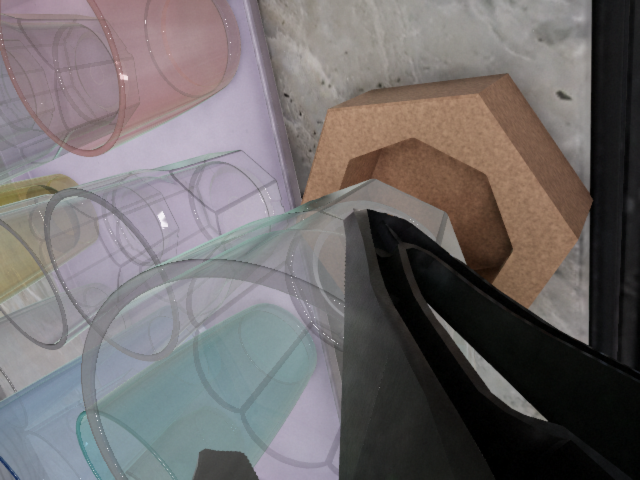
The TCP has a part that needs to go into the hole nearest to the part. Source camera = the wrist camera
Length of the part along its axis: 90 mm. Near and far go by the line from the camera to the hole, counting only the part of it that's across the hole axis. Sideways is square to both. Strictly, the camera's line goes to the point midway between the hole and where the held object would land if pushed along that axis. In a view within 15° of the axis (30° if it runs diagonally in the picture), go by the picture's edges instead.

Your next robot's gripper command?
Swing the part's back end 5° to the left and 12° away from the viewer, pivoting on its leading end. Shift the part 3.6 mm toward the viewer. Then slide it straight in.
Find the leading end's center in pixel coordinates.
(374, 271)
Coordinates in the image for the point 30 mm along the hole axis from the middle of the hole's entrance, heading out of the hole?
(378, 268)
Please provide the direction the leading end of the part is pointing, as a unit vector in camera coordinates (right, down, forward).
[0.35, -0.35, 0.87]
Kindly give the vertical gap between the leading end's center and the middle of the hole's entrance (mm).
28.2
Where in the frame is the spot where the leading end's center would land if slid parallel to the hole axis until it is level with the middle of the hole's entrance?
(407, 237)
